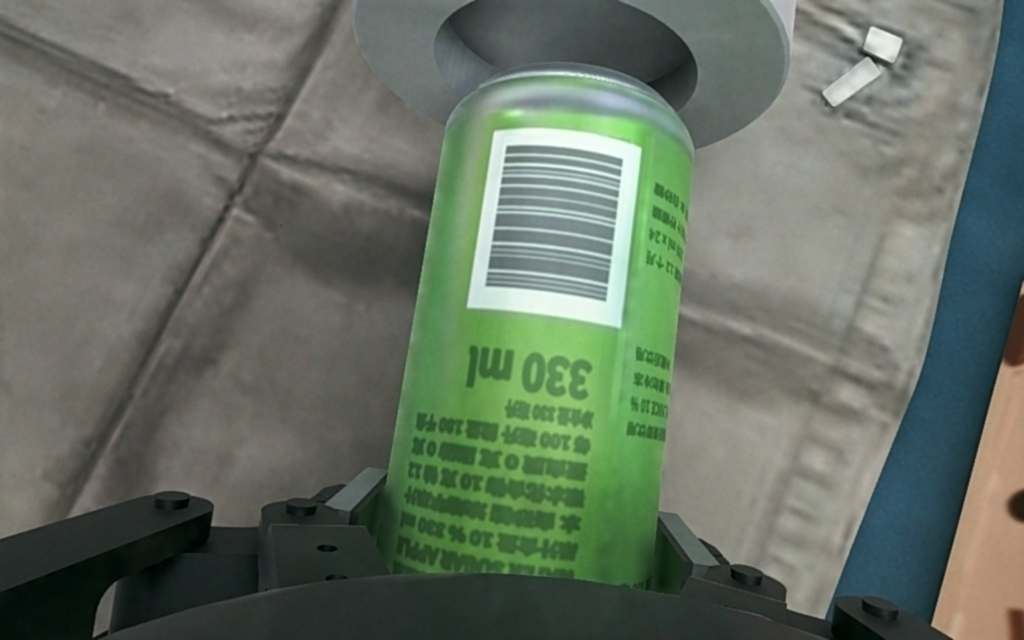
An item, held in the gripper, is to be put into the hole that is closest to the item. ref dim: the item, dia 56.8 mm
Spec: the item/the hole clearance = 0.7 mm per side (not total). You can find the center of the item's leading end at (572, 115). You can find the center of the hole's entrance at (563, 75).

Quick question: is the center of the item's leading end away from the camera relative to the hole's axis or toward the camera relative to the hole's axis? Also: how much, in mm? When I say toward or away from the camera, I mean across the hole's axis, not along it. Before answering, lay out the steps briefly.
Leading end at (572, 115), hole at (563, 75)
Gap along the axis ≈ 5.2 mm
Pushed straight in, it lands at (575, 95)
Its miss has a component of 17.8 px away from the camera
Scale that way ≈ 2.26 px/mm
Offset = 17.8 / 2.26 = 7.9 mm
So: 7.9 mm away

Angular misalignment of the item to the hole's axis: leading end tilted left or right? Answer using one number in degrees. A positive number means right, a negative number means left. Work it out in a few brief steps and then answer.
Leading end at (572, 115)
50 mm back along its center line: (544, 325)
If it were straight, that would be at (541, 324)
The difference has a component of 2.8 px right
At about 4.52 px/mm, that's 2.8 / 4.52 = 0.6 mm
Its tail end leans asin(0.6 / 50) = 1° that way, so its leading end points left
So: -1

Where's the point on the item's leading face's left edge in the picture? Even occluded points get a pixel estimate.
(471, 102)

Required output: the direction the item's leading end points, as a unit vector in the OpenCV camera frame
[0.14, -0.98, 0.16]

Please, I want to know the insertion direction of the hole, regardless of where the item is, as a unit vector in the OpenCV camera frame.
[0.15, -0.98, 0.16]

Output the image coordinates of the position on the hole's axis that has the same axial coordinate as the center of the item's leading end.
(559, 97)
